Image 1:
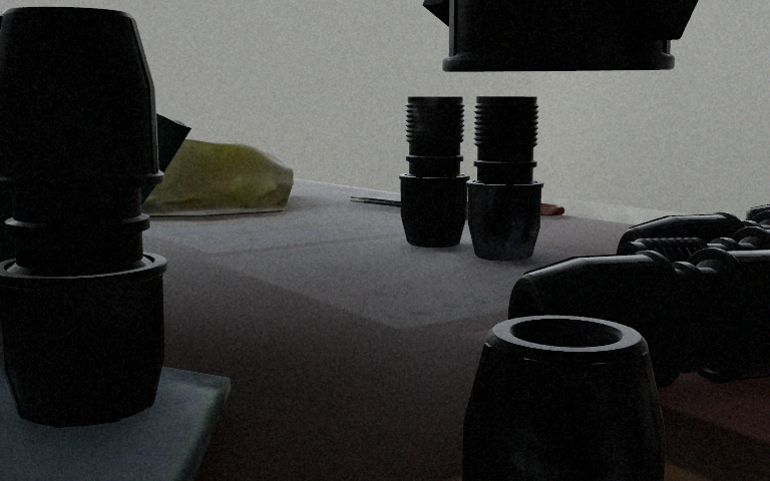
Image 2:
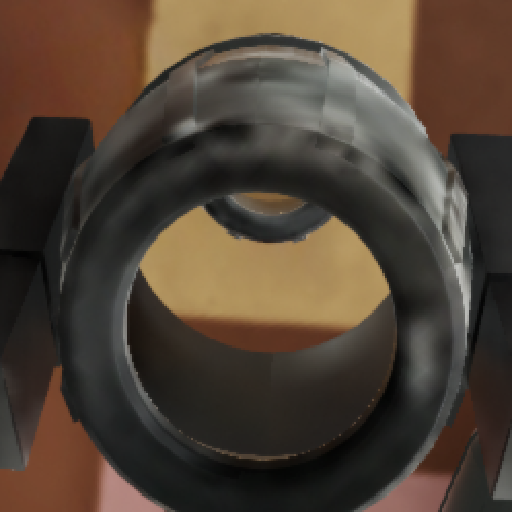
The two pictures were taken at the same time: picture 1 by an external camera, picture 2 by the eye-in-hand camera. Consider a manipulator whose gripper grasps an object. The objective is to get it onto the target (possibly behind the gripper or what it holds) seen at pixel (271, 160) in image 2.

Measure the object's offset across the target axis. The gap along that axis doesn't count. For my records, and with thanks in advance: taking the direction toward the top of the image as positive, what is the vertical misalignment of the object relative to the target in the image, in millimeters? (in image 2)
+6 mm
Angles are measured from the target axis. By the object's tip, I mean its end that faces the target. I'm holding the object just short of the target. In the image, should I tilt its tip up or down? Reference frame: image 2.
Up
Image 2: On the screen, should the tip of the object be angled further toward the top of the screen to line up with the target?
Yes
